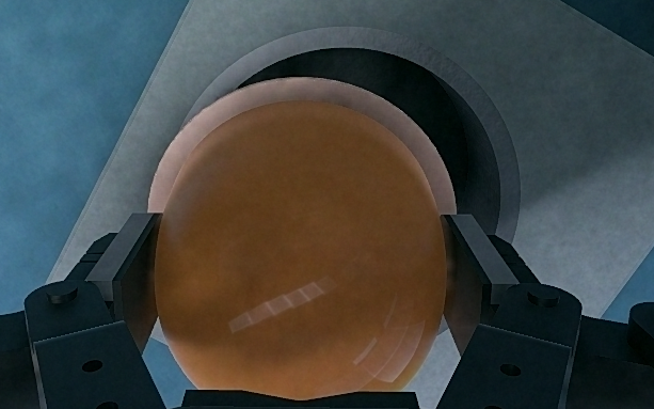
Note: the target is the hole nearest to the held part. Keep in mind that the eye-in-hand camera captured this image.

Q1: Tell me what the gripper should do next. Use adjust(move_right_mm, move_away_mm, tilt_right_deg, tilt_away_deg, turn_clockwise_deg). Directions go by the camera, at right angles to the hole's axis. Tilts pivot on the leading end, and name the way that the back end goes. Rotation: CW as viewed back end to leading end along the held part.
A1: adjust(11.5, -2.5, 2, -4, 0)
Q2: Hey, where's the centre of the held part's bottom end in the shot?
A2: (301, 226)
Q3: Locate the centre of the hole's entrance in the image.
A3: (342, 206)
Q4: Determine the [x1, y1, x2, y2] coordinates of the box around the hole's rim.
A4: [184, 47, 500, 346]
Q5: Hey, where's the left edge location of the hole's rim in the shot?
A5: (186, 223)
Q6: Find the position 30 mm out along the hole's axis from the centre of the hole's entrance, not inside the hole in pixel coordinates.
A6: (352, 253)
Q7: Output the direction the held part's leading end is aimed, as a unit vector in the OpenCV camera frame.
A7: [0.03, -0.31, 0.95]
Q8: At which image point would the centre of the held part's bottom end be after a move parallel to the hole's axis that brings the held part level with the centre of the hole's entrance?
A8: (301, 219)
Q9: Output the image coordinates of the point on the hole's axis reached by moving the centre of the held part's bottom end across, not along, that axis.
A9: (343, 212)
